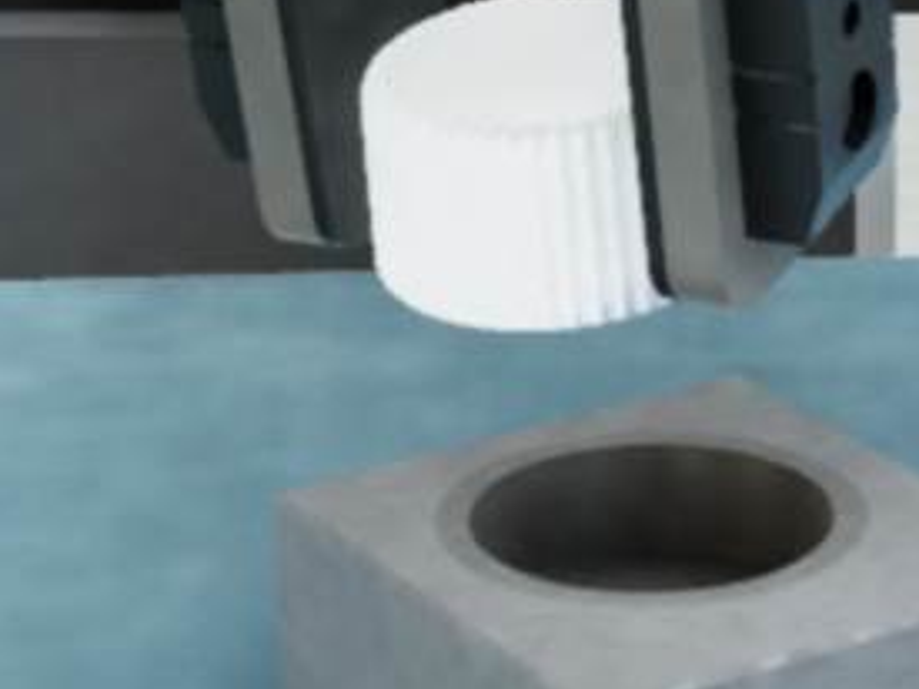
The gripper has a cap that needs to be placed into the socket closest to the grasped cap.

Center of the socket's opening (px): (650, 516)
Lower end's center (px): (558, 247)
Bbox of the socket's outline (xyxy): [468, 444, 835, 592]
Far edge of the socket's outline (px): (647, 444)
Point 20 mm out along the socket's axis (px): (647, 293)
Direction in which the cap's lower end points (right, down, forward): [0.12, 0.86, 0.49]
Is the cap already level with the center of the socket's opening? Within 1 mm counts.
No
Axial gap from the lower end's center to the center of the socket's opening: 25.5 mm
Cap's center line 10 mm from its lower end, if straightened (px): (555, 131)
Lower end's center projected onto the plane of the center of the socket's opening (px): (565, 534)
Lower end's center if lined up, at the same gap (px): (645, 230)
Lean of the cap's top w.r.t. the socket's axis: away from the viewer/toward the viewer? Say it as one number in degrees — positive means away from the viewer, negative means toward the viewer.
-6
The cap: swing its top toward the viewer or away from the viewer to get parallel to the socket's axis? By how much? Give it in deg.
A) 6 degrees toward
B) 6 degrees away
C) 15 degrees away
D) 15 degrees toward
B
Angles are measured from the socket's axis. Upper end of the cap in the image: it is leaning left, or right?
left
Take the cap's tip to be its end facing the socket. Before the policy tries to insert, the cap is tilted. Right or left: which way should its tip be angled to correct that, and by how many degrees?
Left, 4 degrees
